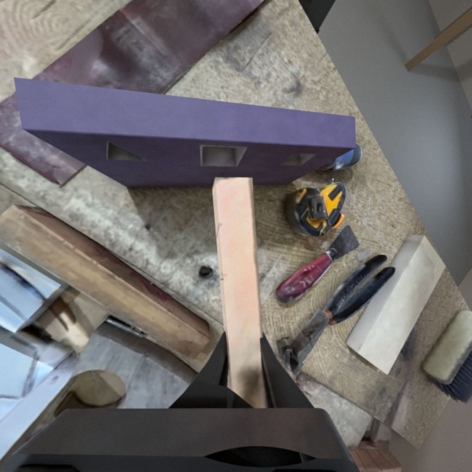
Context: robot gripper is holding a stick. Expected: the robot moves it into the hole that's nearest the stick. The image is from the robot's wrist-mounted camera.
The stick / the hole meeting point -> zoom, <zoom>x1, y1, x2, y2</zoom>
<zoom>120, 60, 400, 340</zoom>
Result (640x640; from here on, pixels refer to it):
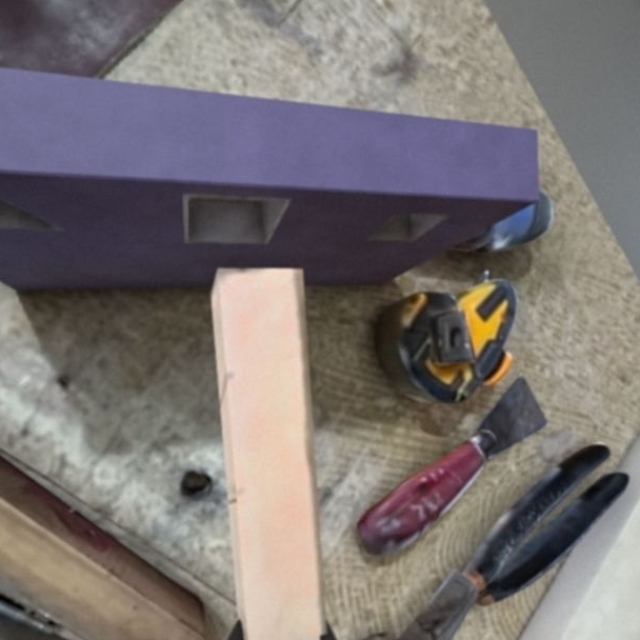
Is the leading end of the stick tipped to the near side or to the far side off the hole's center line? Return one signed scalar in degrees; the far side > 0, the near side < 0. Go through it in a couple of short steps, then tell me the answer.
If it were straight, the stick would be seen about 73° from end-on
It's seen about 73° from end-on
Its back end leans 73 - 73 = 0°
Final answer: 0
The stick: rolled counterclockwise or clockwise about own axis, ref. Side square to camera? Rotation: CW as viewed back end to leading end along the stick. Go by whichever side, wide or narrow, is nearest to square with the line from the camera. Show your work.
Across its leading end, its midline runs from (213, 282) to (289, 282)
Square to the camera, that would run from (214, 285) to (291, 279)
So it's rolled about 13° clockwise
Final answer: Clockwise
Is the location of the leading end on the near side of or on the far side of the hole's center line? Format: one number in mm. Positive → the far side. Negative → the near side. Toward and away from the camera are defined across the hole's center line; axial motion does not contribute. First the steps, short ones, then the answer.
Leading end at (252, 282), hole at (232, 223)
Gap along the axis ≈ 24.5 mm
Pushed straight in, it lands at (246, 207)
Its miss has a component of 14.8 px to the near side
Scale that way ≈ 1.47 px/mm
Offset = 14.8 / 1.47 = 10.1 mm
Final answer: -10.1
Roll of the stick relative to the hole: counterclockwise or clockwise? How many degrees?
Clockwise, 1°
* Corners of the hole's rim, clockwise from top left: (187, 196), (285, 201), (264, 242), (188, 241)
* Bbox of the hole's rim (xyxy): [187, 196, 285, 242]
